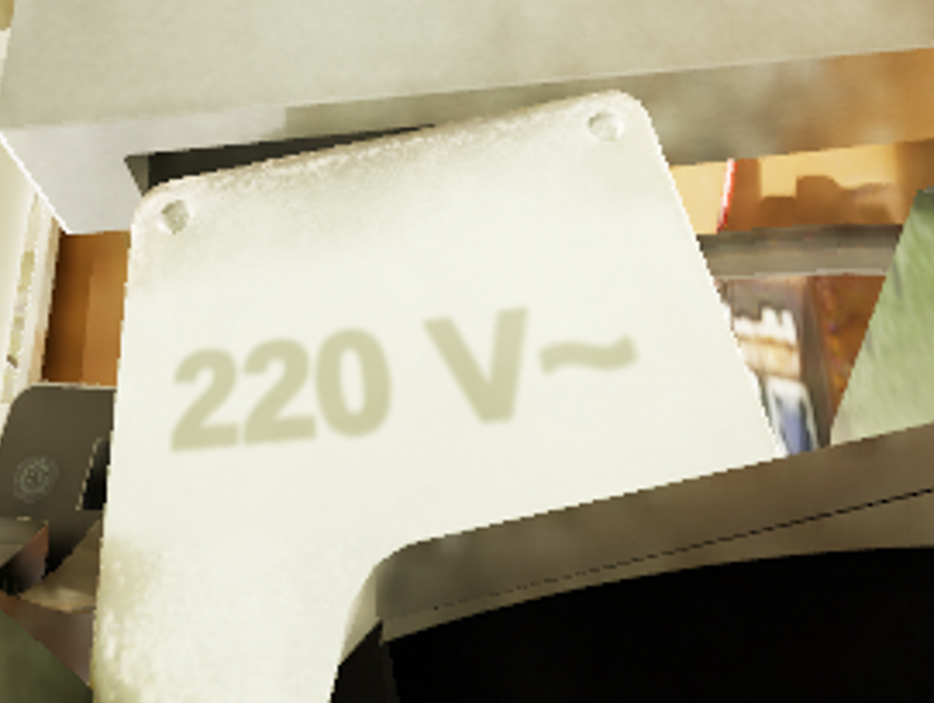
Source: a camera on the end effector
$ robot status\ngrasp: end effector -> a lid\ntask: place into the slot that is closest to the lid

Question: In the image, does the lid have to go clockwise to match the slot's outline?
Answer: Yes.
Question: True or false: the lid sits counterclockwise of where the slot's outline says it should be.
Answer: True.
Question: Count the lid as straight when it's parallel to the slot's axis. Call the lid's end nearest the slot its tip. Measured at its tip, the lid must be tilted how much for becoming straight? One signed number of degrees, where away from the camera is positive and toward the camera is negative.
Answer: -5°
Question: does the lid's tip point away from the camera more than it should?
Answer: yes
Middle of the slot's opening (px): [395, 155]
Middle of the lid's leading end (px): [393, 158]
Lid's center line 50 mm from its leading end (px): [441, 498]
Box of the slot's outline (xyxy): [121, 103, 646, 206]
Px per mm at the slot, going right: 6.0
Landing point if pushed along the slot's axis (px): [392, 151]
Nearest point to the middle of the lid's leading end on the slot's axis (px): [396, 162]
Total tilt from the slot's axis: 5 degrees
